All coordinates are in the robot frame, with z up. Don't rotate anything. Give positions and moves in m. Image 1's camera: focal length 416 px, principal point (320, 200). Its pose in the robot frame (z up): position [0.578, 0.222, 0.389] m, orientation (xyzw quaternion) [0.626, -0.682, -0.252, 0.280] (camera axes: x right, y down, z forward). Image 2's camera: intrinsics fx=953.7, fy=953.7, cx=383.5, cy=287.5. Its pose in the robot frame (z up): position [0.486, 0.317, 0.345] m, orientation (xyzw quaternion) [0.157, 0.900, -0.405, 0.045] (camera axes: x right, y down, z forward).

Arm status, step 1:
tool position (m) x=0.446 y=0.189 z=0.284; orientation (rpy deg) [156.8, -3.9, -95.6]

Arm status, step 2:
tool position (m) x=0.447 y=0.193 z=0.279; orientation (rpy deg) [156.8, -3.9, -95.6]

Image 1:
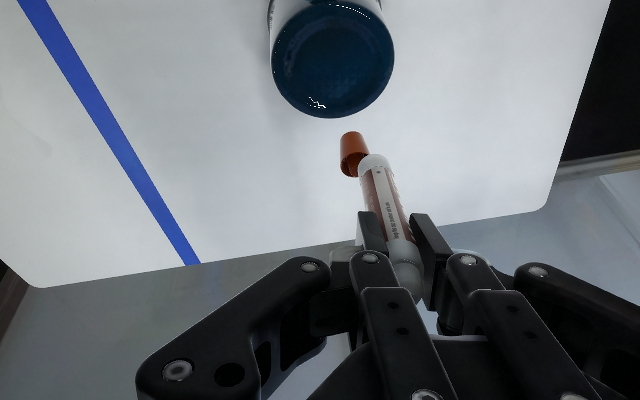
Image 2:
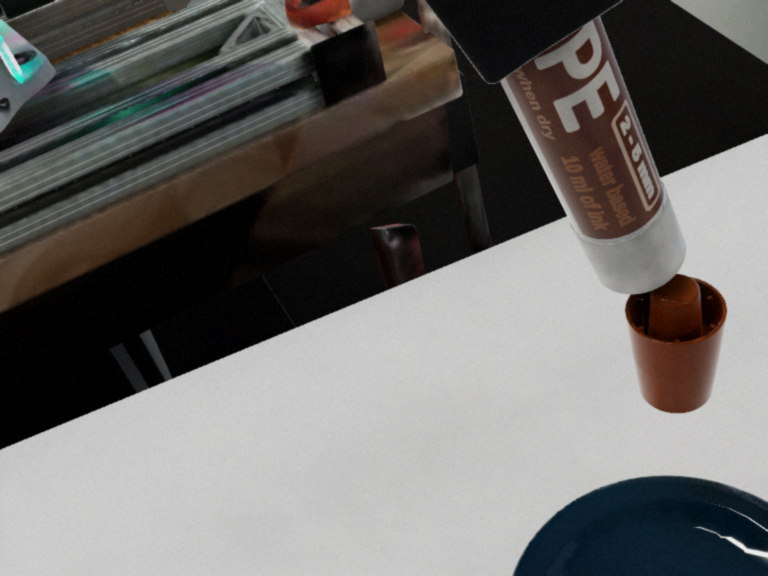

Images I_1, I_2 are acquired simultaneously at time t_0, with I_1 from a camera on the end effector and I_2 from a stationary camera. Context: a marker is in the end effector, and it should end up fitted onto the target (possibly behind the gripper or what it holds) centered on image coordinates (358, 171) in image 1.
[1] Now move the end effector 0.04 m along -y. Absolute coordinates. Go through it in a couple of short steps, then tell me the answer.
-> Now at x=0.447 y=0.193 z=0.279
Move by x=0.000 y=-0.040 z=0.000
x: 0.447 + 0.000 = 0.447
y: 0.193 - 0.040 = 0.153
z: 0.279 + 0.000 = 0.279
=> x=0.447 y=0.153 z=0.279
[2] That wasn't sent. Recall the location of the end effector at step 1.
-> x=0.446 y=0.189 z=0.284
